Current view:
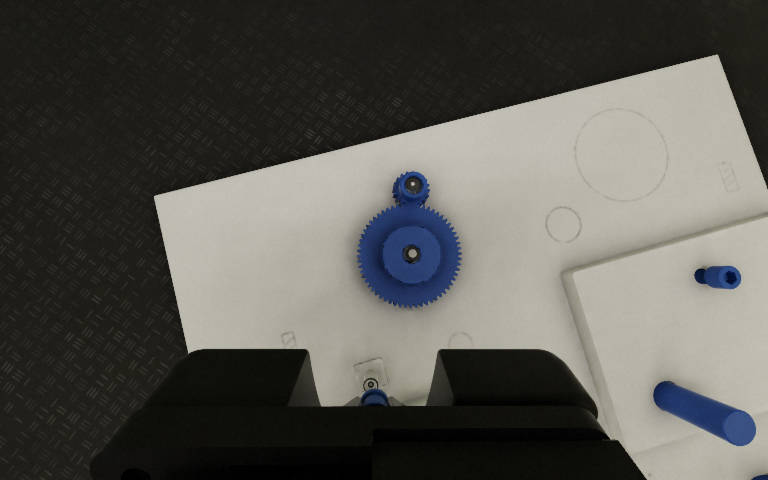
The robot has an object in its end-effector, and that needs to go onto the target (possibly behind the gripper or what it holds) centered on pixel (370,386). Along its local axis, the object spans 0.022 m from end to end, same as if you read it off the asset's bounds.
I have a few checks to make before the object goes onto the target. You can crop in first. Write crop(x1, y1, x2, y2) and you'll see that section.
crop(330, 350, 430, 450)
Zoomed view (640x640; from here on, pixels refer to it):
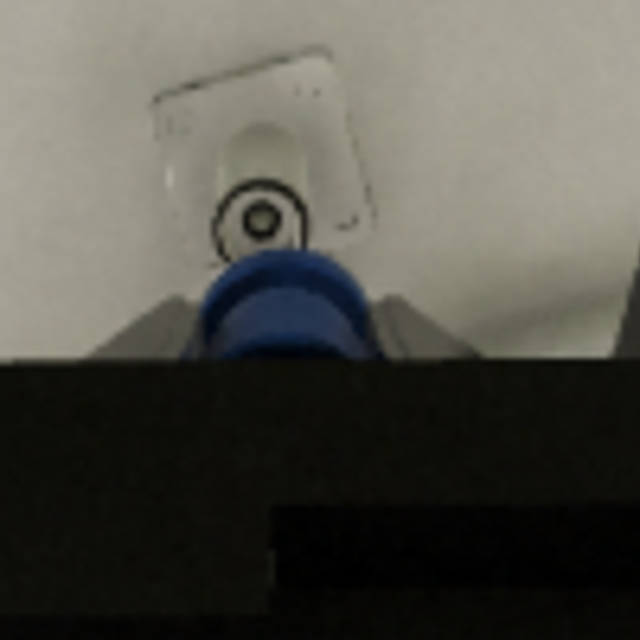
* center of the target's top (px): (261, 230)
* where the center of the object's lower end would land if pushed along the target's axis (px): (283, 256)
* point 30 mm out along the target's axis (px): (257, 392)
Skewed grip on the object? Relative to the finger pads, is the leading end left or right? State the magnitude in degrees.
Unclear from this view: somewhere between 35° left and 6° right. I'd look again from closer, or from another side.
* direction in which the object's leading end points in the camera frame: [-0.03, 0.10, 0.99]
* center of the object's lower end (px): (284, 343)
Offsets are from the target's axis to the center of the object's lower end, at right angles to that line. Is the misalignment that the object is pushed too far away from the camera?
Yes
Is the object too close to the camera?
No.
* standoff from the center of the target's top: 0.0170 m
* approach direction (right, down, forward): [-0.03, 0.08, 1.00]
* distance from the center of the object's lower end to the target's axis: 0.0029 m
